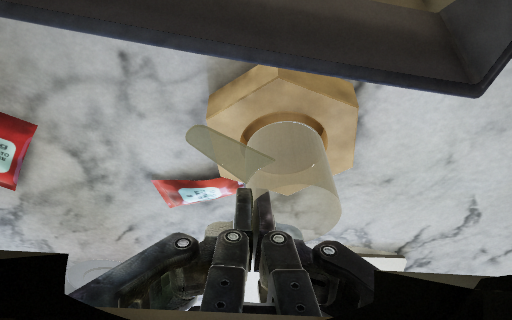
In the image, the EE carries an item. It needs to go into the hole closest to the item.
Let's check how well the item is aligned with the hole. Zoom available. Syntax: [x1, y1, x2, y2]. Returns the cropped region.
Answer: [220, 50, 420, 250]
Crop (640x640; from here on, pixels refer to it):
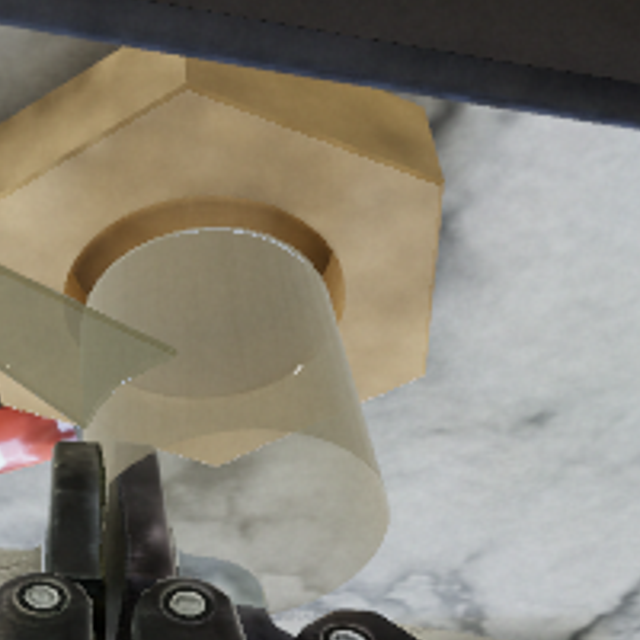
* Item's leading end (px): (204, 318)
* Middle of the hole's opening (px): (203, 305)
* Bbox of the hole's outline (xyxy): [63, 195, 345, 398]
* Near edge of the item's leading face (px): (198, 222)
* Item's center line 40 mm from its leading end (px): (230, 493)
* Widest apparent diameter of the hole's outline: 282 px
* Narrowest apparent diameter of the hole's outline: 201 px
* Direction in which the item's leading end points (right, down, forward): [-0.05, -0.69, 0.72]
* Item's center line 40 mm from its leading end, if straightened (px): (216, 500)
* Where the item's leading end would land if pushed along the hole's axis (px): (203, 304)
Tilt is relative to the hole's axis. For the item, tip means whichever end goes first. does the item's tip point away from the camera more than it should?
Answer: yes
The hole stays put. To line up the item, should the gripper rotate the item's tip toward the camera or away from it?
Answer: Rotate the tip 2° toward the camera.
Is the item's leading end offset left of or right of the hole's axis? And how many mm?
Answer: 0.0 mm
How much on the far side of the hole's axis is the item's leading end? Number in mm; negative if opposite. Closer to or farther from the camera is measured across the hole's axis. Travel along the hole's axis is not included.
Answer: 0.0
